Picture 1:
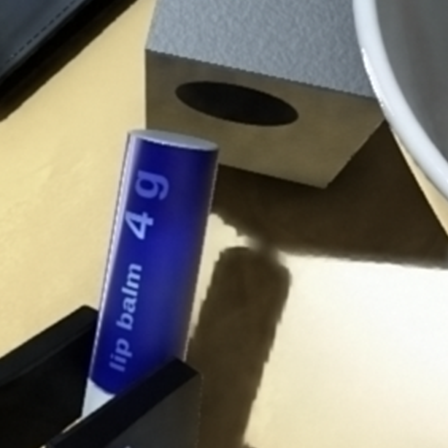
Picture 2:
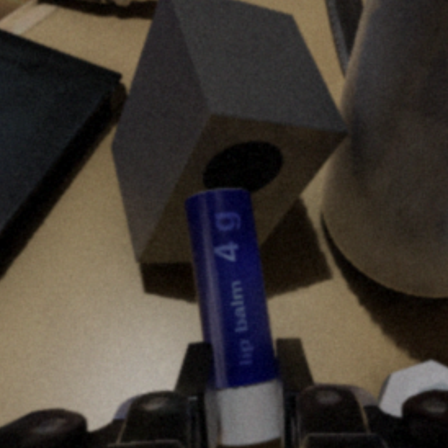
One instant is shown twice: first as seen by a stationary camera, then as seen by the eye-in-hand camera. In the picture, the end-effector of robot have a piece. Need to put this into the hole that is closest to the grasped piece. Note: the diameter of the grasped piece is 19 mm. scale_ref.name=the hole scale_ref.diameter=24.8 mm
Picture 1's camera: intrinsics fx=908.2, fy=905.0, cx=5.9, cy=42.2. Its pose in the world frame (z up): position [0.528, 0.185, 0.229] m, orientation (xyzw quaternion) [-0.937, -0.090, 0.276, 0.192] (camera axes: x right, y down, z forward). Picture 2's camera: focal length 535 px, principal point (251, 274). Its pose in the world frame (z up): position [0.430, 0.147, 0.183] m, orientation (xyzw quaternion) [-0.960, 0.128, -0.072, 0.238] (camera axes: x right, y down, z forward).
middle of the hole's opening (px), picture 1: (235, 104)
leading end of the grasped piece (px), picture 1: (174, 137)
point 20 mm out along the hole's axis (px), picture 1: (215, 198)
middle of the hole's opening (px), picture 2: (243, 170)
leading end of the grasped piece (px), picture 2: (217, 197)
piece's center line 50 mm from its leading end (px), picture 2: (243, 374)
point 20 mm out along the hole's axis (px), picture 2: (262, 225)
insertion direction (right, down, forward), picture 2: [-0.28, -0.85, 0.44]
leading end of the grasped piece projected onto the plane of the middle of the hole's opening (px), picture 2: (209, 172)
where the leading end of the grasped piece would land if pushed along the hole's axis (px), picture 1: (183, 95)
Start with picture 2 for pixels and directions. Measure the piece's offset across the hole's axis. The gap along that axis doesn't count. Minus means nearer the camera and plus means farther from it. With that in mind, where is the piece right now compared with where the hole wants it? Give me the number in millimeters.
-5 mm
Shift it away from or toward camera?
Away
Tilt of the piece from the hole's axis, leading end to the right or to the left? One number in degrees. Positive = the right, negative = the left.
+10
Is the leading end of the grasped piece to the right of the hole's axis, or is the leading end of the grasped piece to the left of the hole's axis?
left
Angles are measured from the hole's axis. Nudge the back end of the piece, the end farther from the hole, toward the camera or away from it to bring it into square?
Toward the camera
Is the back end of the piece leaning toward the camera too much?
No
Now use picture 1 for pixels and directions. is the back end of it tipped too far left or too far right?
right
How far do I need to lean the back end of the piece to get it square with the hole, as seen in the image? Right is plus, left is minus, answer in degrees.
-3°
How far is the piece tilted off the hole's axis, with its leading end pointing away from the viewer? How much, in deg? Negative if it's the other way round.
-22
